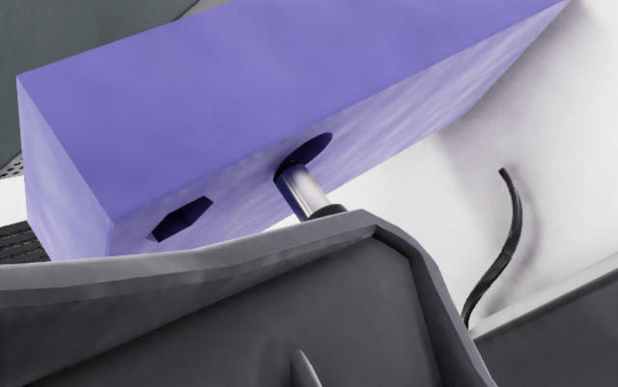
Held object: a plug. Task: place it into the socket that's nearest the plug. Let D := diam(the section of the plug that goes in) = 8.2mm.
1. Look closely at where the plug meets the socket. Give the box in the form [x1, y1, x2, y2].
[190, 60, 360, 230]
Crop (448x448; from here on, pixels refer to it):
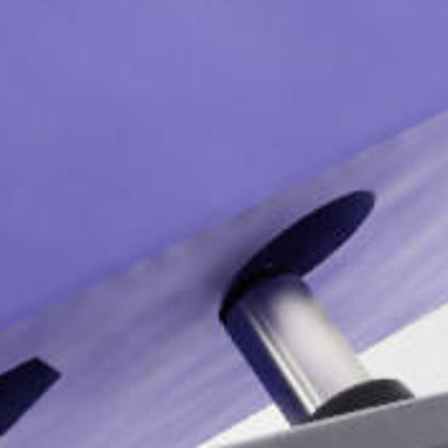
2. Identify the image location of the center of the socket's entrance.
[298, 251]
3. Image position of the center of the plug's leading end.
[255, 291]
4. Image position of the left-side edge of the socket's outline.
[221, 309]
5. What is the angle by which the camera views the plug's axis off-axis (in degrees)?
63°
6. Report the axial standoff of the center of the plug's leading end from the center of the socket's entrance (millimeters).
2 mm
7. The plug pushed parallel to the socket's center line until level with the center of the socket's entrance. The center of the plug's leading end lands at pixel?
[240, 271]
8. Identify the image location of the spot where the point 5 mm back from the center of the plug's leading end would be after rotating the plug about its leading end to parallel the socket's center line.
[303, 357]
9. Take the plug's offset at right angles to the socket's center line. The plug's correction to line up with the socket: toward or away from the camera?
Away
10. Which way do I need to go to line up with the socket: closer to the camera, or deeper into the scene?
Deeper into the scene.
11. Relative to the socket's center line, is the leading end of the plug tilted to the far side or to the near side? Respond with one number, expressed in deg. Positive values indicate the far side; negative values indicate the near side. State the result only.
13
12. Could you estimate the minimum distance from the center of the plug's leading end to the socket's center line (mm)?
6 mm
